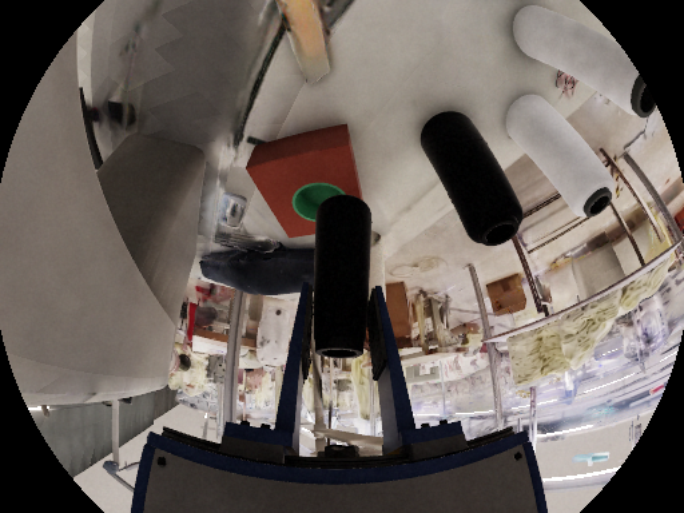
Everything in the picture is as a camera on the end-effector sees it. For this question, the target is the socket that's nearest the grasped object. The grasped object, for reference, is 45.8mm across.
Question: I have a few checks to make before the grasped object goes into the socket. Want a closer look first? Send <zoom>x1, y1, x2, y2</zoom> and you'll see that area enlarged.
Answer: <zoom>190, 120, 470, 400</zoom>
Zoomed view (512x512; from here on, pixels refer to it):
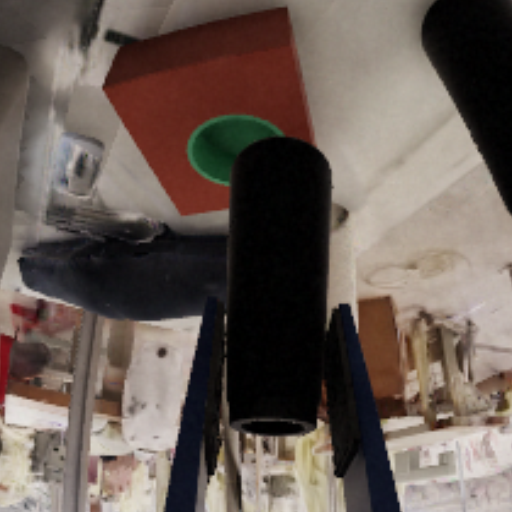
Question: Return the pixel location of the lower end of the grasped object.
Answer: [281, 170]
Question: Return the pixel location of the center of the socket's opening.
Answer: [238, 153]
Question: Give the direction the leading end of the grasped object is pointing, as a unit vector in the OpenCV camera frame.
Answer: [0.03, -0.81, 0.59]
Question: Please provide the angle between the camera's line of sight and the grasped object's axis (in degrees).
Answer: 44 degrees
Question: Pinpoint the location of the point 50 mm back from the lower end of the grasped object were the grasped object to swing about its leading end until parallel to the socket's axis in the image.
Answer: [284, 266]
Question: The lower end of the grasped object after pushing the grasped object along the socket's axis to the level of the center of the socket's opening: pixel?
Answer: [280, 138]
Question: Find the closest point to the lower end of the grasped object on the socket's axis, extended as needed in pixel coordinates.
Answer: [237, 185]
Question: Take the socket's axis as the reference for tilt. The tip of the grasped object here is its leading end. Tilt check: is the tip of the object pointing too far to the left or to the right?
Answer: right
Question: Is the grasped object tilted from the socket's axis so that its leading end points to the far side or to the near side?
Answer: Far side
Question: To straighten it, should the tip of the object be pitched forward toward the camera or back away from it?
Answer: The tip should be pitched forward toward the camera.
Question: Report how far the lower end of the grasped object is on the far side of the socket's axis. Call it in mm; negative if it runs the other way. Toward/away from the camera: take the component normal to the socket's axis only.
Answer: -10.5
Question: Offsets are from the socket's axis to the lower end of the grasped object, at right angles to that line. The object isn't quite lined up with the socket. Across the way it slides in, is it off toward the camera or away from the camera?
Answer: toward
